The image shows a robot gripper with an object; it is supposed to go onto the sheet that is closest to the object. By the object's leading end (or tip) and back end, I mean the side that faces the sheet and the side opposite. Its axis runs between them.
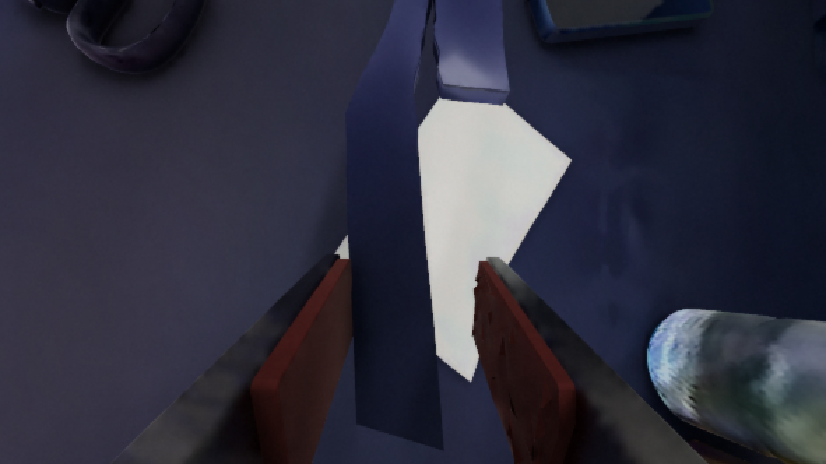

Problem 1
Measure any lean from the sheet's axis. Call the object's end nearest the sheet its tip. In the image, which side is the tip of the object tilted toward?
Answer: Right
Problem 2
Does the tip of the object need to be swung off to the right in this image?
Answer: No.
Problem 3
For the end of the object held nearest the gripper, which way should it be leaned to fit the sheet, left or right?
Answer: right
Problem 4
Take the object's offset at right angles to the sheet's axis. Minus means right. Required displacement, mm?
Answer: -50.3 mm
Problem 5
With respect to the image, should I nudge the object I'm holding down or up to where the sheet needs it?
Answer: up
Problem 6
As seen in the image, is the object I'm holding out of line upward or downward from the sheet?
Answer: downward
